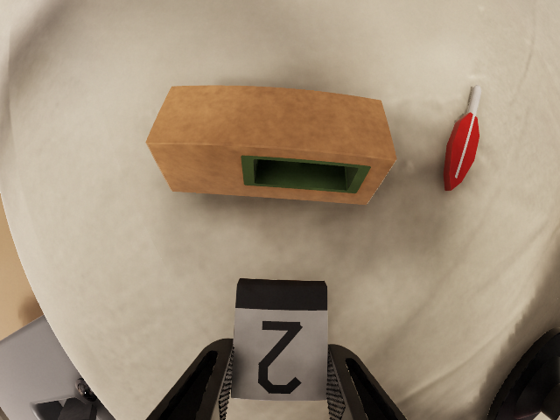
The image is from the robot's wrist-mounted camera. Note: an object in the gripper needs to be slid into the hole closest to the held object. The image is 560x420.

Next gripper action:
Move the object 5.7 mm right and 11.3 mm closer to the camera. Then guide it straight in.
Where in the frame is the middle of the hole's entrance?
(304, 175)
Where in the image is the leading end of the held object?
(281, 281)
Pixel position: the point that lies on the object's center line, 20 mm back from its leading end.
(280, 348)
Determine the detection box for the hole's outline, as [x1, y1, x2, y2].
[253, 159, 358, 190]
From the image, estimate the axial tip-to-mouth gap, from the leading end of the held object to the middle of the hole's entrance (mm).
30.5
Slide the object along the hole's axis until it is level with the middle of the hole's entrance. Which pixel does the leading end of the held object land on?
(286, 193)
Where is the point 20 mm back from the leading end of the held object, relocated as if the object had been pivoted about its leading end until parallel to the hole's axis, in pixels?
(278, 348)
